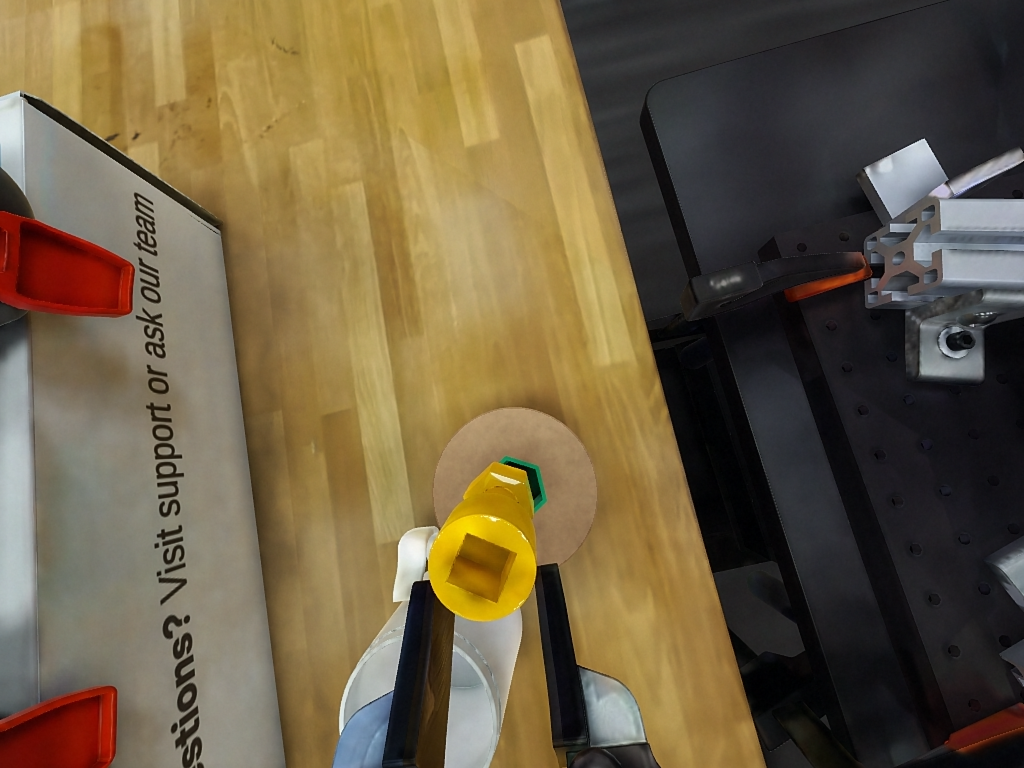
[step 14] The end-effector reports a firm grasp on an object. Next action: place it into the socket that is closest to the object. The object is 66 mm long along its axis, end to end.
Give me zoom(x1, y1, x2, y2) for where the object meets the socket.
zoom(400, 390, 590, 580)
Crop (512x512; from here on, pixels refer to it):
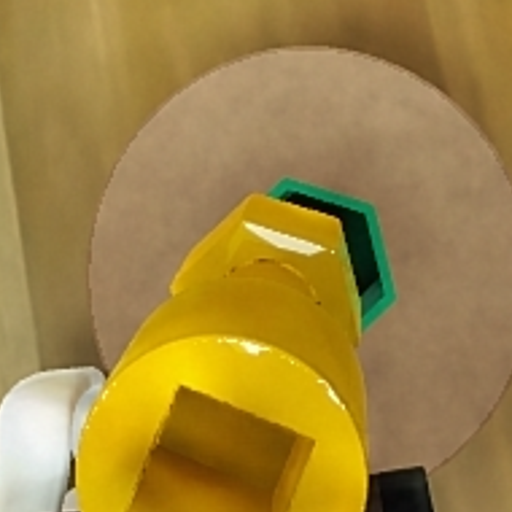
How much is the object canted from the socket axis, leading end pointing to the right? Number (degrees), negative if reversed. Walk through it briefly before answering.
Leading end at [274, 278]
50 mm back along its center line: [240, 411]
If it were straight, that would be at [226, 334]
The difference has a component of 13.6 px to the right
At about 8.76 px/mm, that's 13.6 / 8.76 = 1.6 mm
Its tail end leans asin(1.6 / 50) = 2° that way, so its leading end points to the left
Final answer: -2
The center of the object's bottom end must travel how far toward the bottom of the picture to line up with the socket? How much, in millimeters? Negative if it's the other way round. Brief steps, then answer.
Leading end at [274, 278], socket at [306, 270]
Gap along the axis ≈ 25.9 mm
Pushed straight in, it lands at [290, 260]
Its miss has a component of 9.8 px toward the top of the picture
Scale that way ≈ 5.54 px/mm
Offset = 9.8 / 5.54 = 1.8 mm
Final answer: 1.8
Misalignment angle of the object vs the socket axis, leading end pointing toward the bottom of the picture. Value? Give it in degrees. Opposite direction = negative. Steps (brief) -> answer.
Leading end at [274, 278]
50 mm back along its center line: [240, 411]
If it were straight, that would be at [226, 334]
The difference has a component of 78.4 px toward the bottom of the picture
At about 9.25 px/mm, that's 78.4 / 9.25 = 8.5 mm
Its tail end leans asin(8.5 / 50) = 10° that way, so its leading end points toward the top of the picture
Final answer: -10
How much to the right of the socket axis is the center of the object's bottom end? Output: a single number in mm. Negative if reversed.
-3.0
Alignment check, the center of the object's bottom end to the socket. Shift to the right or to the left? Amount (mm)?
right, 3.0 mm
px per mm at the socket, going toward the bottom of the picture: 5.6
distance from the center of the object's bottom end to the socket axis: 3.5 mm
